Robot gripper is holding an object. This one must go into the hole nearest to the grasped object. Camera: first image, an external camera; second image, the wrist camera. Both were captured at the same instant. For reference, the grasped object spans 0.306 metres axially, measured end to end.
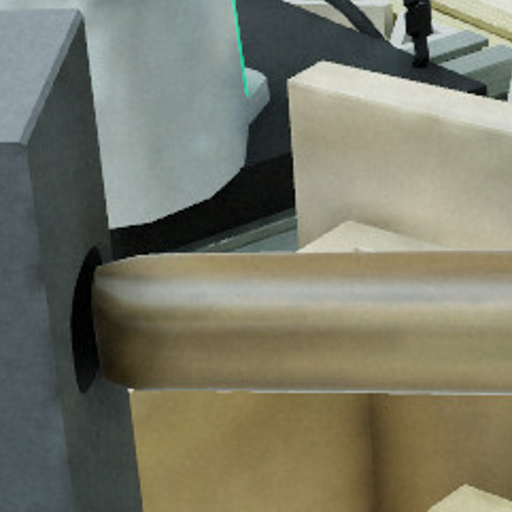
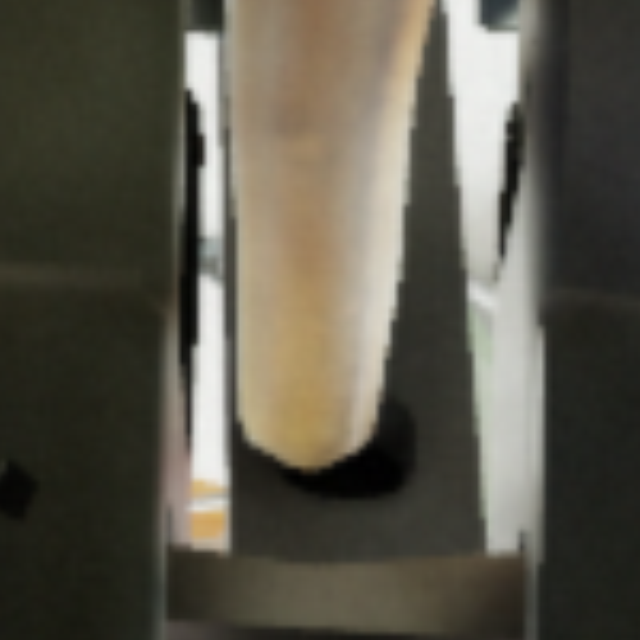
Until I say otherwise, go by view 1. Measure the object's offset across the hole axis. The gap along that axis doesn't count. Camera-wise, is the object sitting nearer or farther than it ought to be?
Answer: farther
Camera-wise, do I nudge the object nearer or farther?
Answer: nearer
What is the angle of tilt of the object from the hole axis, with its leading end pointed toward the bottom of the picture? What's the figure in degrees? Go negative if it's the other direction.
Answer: 1
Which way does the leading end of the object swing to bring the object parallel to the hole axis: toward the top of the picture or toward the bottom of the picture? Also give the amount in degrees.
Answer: up, 1 deg
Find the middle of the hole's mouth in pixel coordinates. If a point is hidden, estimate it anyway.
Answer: (89, 318)
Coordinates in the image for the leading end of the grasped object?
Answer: (101, 322)
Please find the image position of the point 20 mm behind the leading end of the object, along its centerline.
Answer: (283, 323)
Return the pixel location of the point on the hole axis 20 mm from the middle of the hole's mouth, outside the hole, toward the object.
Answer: (273, 323)
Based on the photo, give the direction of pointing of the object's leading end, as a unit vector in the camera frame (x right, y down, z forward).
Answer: [-0.95, 0.04, 0.32]
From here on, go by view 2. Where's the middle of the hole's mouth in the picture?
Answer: (344, 442)
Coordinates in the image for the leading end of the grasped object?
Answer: (308, 416)
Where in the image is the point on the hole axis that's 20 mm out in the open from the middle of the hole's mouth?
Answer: (352, 380)
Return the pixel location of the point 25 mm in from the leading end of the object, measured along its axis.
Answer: (313, 340)
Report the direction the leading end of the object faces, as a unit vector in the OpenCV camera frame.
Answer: [0.03, 0.48, 0.87]
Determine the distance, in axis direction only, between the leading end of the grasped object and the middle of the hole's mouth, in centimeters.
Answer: 0.03 cm
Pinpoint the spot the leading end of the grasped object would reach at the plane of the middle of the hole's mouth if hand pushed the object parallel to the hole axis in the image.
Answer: (308, 417)
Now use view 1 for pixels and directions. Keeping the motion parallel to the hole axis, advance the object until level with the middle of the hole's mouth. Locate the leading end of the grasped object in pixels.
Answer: (99, 322)
